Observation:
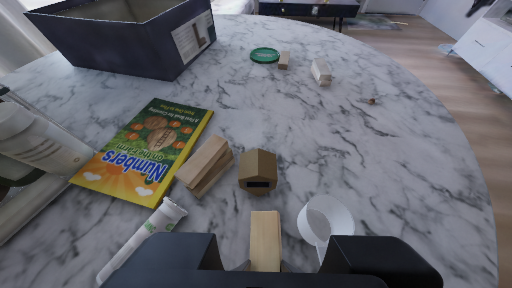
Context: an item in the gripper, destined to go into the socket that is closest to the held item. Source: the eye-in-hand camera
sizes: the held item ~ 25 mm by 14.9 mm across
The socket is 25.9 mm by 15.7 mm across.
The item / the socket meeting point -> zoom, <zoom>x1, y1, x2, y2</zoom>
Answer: <zoom>180, 130, 330, 280</zoom>
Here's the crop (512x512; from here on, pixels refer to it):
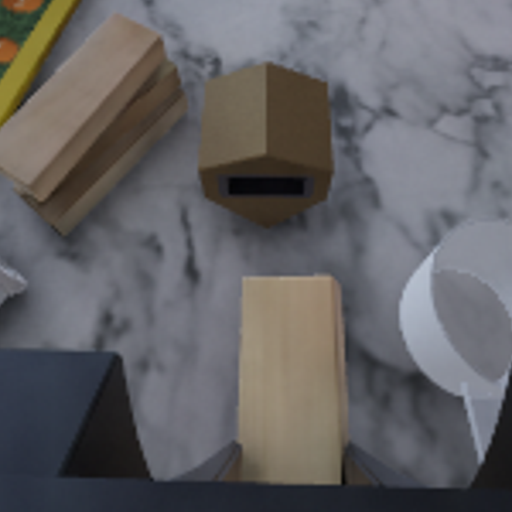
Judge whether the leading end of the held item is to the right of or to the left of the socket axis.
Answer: right
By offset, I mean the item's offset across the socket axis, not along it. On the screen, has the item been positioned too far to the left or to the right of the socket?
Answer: It has been positioned too far to the right.
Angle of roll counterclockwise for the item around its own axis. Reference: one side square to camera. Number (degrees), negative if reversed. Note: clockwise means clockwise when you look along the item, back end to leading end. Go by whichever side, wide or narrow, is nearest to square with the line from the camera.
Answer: 12
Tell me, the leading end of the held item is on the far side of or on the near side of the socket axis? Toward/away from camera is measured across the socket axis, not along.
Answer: near side
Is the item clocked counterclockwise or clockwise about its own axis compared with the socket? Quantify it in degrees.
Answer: counterclockwise, 15°
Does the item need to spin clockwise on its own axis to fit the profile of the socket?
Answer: yes
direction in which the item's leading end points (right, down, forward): [0.02, -0.85, 0.52]
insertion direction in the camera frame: [0.02, -0.81, 0.59]
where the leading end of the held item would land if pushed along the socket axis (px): (290, 171)
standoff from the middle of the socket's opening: 32.3 mm
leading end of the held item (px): (292, 280)
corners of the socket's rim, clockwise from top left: (225, 177), (305, 178), (303, 195), (228, 194)
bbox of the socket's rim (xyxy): [225, 177, 305, 195]
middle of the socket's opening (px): (265, 186)
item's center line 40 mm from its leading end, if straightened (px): (295, 461)
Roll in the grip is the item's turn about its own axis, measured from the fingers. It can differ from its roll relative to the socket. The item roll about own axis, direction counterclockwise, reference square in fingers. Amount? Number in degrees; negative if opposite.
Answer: 13
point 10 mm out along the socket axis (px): (265, 216)
